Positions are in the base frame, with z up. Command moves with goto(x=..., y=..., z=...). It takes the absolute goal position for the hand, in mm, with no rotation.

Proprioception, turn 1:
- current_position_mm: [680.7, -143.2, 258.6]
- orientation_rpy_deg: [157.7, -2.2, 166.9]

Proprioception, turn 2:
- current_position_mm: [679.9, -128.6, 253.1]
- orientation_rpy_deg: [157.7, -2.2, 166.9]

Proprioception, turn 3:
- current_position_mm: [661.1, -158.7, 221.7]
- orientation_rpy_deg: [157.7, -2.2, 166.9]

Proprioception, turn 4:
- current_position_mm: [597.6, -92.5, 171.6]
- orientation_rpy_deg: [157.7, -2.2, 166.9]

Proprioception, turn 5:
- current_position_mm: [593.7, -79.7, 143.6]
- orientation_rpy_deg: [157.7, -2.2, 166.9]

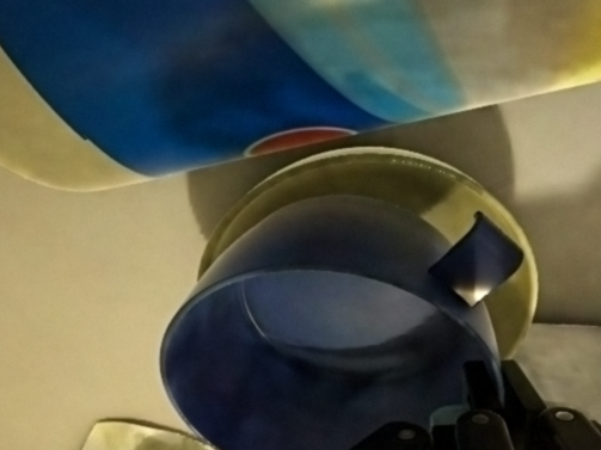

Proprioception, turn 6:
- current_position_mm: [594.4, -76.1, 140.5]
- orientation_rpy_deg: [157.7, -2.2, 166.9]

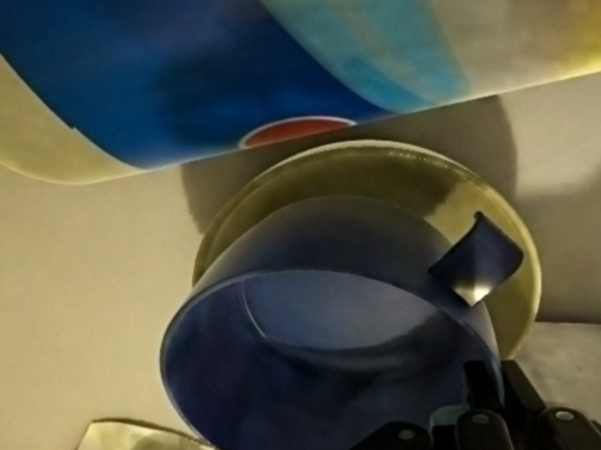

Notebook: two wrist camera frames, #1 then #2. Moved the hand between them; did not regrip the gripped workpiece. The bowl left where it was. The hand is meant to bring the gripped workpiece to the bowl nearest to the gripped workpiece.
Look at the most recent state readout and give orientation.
[157.7, -2.2, 166.9]
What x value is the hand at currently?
594.4 mm
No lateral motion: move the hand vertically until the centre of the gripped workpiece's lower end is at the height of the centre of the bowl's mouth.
goto(x=594.4, y=-76.1, z=133.7)
